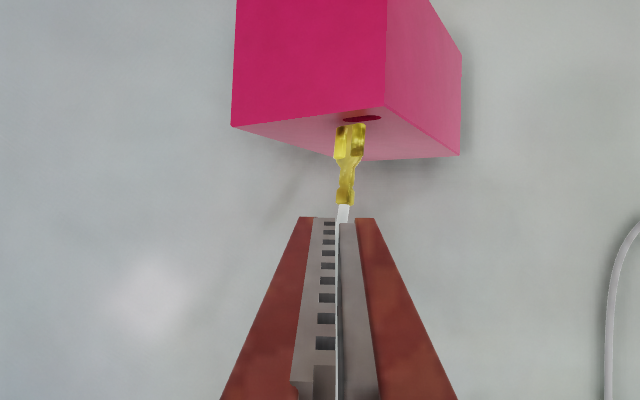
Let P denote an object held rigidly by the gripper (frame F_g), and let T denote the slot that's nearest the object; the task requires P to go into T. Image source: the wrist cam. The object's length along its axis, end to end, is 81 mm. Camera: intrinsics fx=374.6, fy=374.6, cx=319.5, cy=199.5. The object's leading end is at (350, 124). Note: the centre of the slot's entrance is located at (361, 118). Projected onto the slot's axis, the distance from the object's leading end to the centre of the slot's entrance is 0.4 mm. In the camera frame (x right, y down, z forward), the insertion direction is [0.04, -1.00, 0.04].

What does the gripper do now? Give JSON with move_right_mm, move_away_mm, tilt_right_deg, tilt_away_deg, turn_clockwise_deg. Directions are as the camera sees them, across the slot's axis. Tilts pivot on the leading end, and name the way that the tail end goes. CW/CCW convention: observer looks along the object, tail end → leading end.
{"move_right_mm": 2.3, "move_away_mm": -3.3, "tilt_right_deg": 0, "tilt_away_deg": 11, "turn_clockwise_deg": 0}
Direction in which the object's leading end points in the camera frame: [0.06, -0.97, 0.24]
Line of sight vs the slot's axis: 75°
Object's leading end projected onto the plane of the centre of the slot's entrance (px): (350, 122)
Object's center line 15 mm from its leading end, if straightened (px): (348, 191)
